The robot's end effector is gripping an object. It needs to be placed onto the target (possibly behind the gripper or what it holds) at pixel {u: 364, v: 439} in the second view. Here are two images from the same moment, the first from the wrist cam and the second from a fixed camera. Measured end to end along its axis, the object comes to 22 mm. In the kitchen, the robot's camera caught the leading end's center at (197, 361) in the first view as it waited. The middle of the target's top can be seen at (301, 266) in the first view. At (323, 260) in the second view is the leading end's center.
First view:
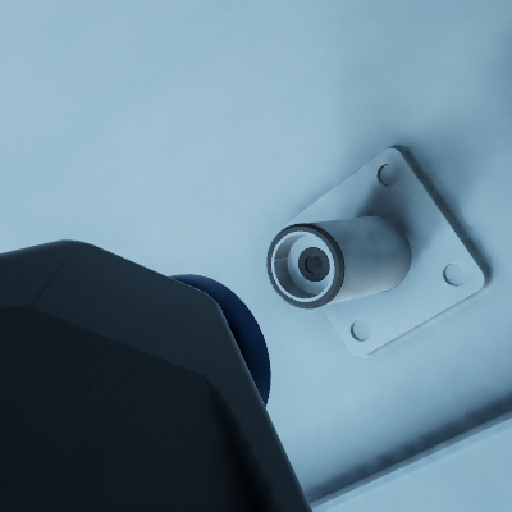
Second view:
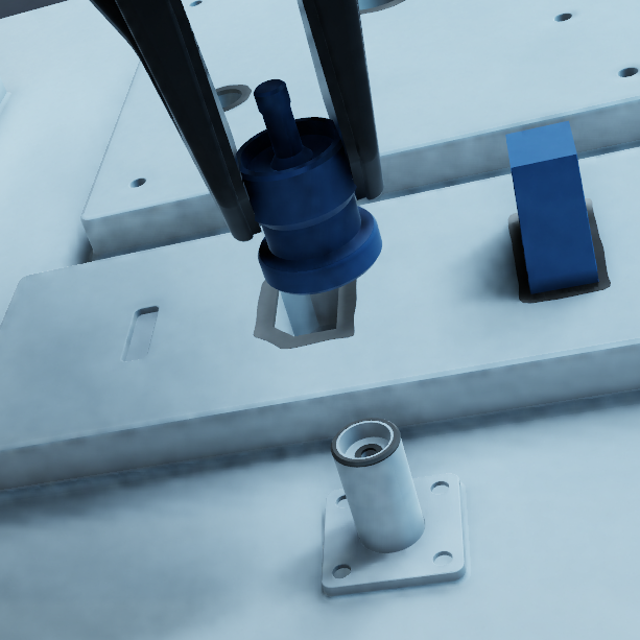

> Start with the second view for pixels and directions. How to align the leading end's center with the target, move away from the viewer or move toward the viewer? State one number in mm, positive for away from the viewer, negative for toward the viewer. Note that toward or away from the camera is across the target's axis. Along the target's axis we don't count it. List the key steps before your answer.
The second view: leading end at (323, 260), target at (364, 439)
The first view: leading end at (197, 361), target at (301, 266)
Let g be the gap along the axis, d the offset away from the second view's camera, and s the offset to the right in the second view
s ≈ 1.3 mm
In the second view it looks 20.4 mm out along the axis: 0.77 g + 0.63 d = 20.4
In the first view it looks 9.1 mm out along the axis: 0.51 g - 0.47 d + 0.72 s = 9.1
Solving: g = 21.6 mm, d = 6.0 mm
Final answer: -6.0

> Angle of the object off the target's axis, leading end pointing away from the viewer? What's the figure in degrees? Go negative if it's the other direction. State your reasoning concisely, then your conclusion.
If it were straight, the object would be seen about 59° from end-on
It's seen about 59° from end-on
Its tail end leans 59 - 59 = 0°
Final answer: 0

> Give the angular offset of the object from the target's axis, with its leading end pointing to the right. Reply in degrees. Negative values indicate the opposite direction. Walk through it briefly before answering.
Leading end at (323, 260)
20 mm back along its center line: (273, 100)
If it were straight, that would be at (275, 99)
The difference has a component of 2.9 px to the left
At about 9.84 px/mm, that's 2.9 / 9.84 = 0.3 mm
Its tail end leans asin(0.3 / 20) = 1° that way, so its leading end points to the right
Final answer: 1
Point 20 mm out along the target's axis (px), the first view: (173, 289)
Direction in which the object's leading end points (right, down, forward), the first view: [0.71, -0.03, 0.70]
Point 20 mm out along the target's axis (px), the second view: (323, 302)
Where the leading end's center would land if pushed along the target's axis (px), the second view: (366, 406)
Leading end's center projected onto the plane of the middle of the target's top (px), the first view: (334, 323)
